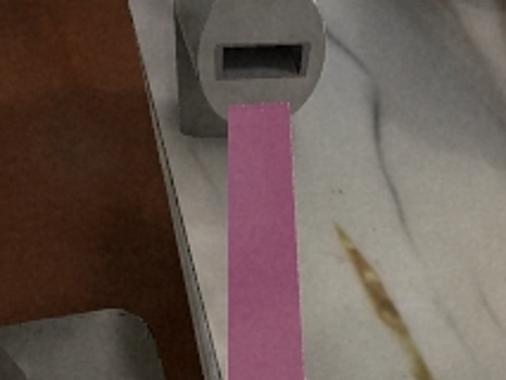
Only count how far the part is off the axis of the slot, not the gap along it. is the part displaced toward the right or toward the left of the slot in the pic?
toward the left

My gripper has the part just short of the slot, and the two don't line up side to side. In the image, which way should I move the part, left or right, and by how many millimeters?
Right, 6 mm

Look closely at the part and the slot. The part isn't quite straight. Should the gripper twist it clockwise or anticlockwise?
clockwise

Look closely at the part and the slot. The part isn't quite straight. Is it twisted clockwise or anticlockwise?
anticlockwise

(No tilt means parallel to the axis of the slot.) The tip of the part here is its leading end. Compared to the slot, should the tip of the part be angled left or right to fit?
Left.

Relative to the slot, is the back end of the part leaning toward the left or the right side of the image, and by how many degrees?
Toward the left side, 12 degrees

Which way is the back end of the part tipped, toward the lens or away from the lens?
Toward the lens

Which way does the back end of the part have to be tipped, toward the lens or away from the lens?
Away from the lens

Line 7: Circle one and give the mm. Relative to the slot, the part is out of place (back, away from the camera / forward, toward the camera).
Back, away from the camera, 5 mm
